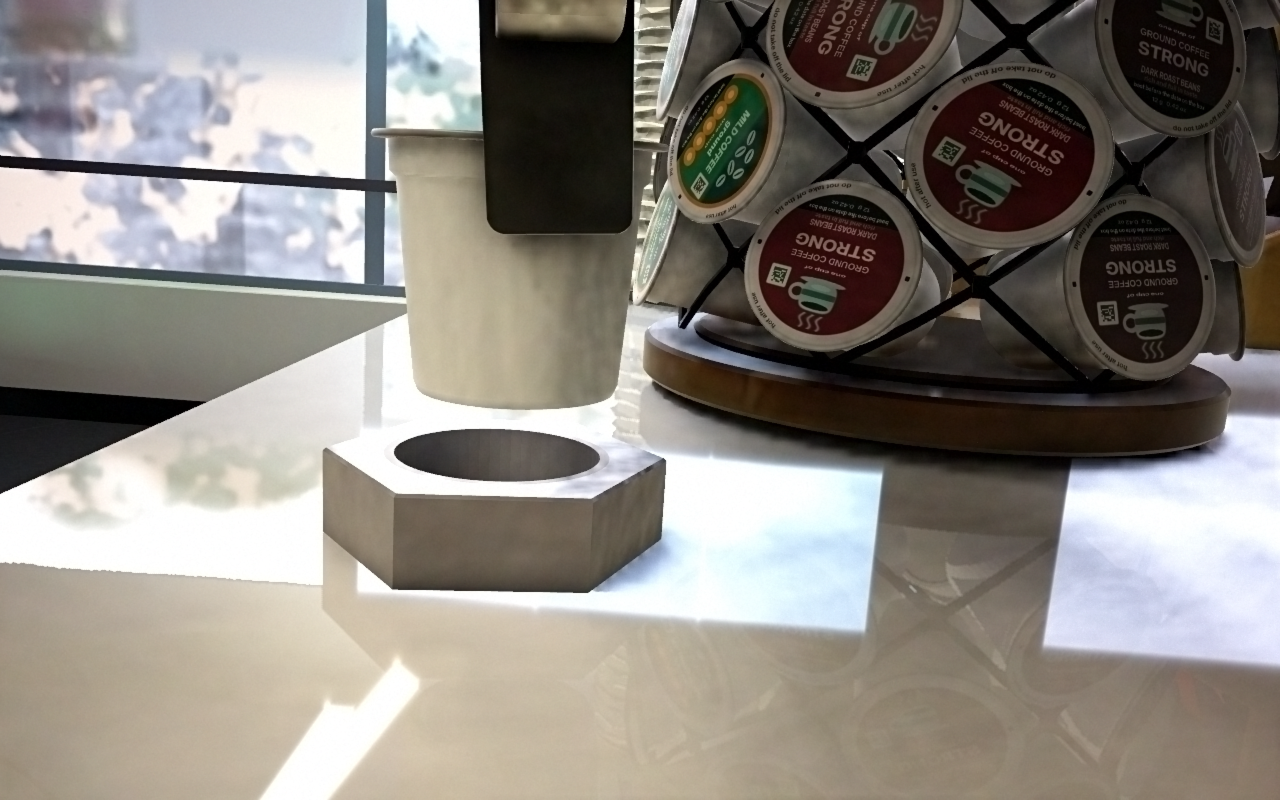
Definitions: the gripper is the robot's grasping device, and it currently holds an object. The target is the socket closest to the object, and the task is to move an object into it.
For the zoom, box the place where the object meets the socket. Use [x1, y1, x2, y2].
[260, 90, 720, 550]
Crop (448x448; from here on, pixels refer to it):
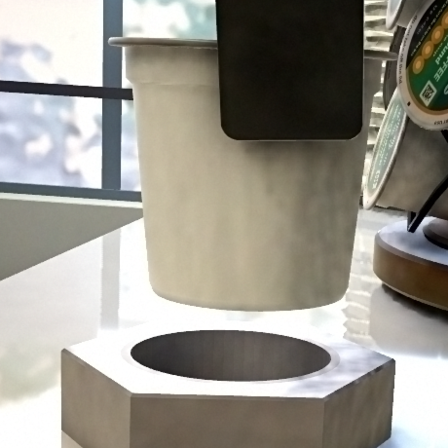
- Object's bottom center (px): (249, 292)
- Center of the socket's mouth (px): (231, 353)
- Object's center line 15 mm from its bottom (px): (251, 212)
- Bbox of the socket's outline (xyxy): [130, 329, 330, 381]
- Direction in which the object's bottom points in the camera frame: [-0.05, 0.98, 0.21]
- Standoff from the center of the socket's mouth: 0.0147 m
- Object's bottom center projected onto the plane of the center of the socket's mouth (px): (246, 369)
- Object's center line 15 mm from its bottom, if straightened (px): (252, 212)
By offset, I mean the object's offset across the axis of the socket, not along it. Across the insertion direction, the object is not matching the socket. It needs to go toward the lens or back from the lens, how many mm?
Back from the lens, 11.2 mm.
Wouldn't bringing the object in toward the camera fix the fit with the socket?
No
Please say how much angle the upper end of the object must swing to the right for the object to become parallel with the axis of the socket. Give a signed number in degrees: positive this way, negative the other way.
1
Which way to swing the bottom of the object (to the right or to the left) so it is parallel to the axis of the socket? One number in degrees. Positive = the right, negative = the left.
-1
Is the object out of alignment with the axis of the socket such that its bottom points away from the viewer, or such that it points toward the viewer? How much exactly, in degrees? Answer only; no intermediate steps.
0°
